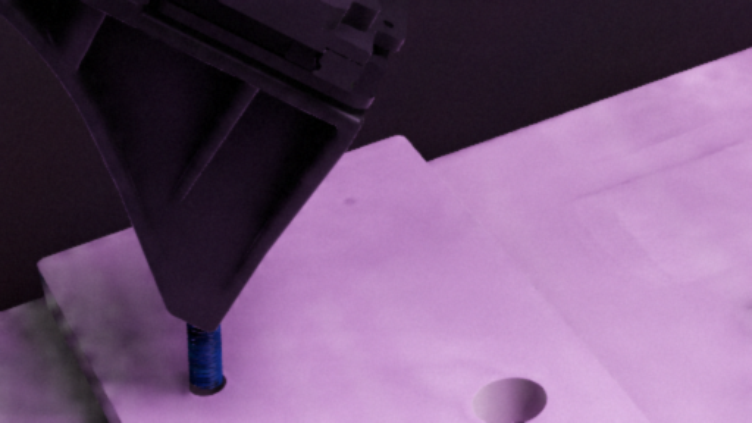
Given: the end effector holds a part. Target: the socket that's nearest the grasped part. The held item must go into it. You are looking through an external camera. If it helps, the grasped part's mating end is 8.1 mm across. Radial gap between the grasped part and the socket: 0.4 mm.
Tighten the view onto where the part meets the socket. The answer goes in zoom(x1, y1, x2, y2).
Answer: zoom(120, 273, 270, 423)
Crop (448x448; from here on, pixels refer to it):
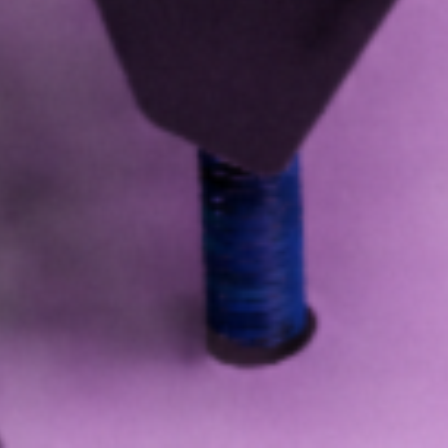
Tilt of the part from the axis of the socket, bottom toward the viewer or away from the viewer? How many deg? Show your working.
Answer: Bottom at (256, 320)
10 mm back along its center line: (251, 215)
If it were straight, that would be at (233, 222)
The difference has a component of 4.3 px away from the viewer
At about 7.51 px/mm, that's 4.3 / 7.51 = 0.6 mm
Its back end leans asin(0.6 / 10) = 3° that way, so its bottom points toward the viewer
Answer: toward, 3°
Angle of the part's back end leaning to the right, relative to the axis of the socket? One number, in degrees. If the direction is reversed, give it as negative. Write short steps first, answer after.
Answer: Bottom at (256, 320)
10 mm back along its center line: (251, 215)
If it were straight, that would be at (233, 222)
The difference has a component of 19.5 px to the right
At about 12.66 px/mm, that's 19.5 / 12.66 = 1.5 mm
Its back end leans asin(1.5 / 10) = 9° that way, so its bottom points to the left
Answer: 9
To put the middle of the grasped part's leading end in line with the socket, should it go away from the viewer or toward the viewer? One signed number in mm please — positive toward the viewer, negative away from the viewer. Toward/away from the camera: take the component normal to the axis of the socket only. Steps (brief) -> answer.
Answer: Bottom at (256, 320), socket at (260, 330)
Gap along the axis ≈ 0.9 mm
Pushed straight in, it lands at (258, 329)
Its miss has a component of 1.3 px away from the viewer
Scale that way ≈ 7.6 px/mm
Offset = 1.3 / 7.6 = 0.2 mm
Answer: 0.2
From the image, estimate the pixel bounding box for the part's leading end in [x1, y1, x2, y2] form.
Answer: [205, 292, 307, 348]
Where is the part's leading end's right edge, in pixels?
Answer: (307, 315)
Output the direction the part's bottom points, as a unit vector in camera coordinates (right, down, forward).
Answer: [0.00, 0.87, 0.49]
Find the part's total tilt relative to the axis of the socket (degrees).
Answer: 9°
